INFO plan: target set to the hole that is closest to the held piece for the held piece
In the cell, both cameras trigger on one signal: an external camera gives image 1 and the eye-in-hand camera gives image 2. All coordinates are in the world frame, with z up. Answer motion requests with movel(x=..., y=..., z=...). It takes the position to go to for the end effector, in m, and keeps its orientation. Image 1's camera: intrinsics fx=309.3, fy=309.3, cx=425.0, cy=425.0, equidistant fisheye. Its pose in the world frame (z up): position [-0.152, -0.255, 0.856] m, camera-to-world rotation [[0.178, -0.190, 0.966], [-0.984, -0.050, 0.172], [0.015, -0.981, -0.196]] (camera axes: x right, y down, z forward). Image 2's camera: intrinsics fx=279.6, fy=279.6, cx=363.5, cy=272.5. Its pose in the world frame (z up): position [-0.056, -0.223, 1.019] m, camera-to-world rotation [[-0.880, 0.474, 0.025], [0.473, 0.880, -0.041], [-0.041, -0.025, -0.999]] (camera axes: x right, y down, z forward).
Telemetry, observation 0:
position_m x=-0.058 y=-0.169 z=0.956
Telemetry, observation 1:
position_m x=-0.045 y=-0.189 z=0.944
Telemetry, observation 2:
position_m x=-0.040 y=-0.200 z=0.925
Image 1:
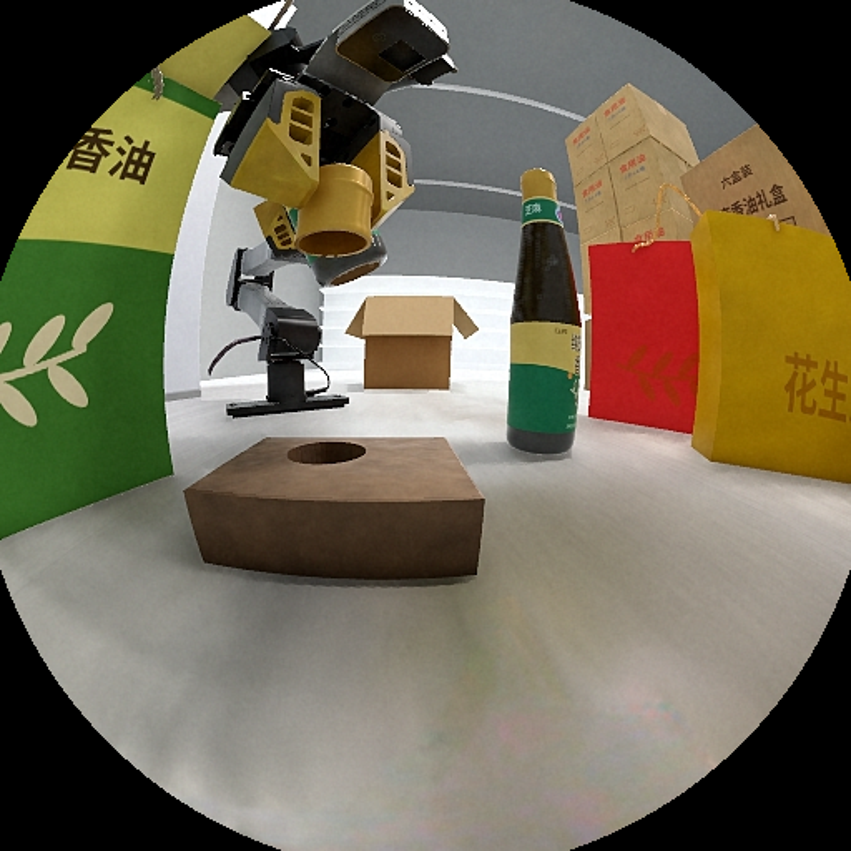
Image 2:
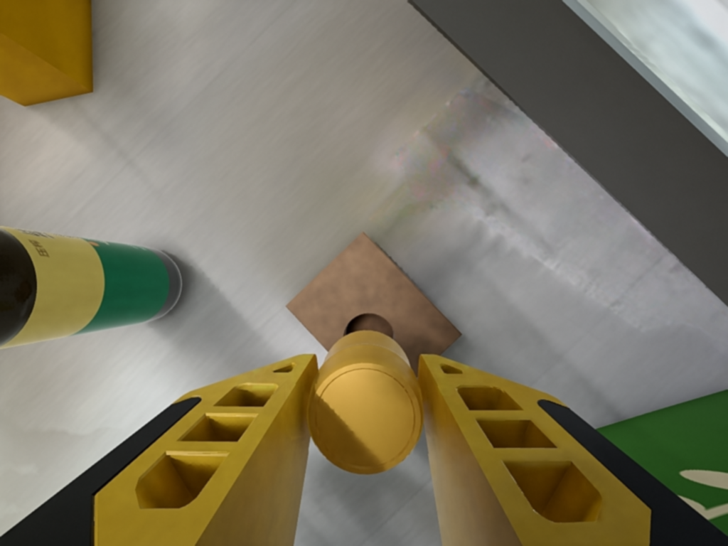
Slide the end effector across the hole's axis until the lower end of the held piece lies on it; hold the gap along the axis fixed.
movel(x=-0.036, y=-0.195, z=0.925)

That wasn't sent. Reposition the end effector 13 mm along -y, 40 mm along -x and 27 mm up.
movel(x=-0.080, y=-0.213, z=0.952)
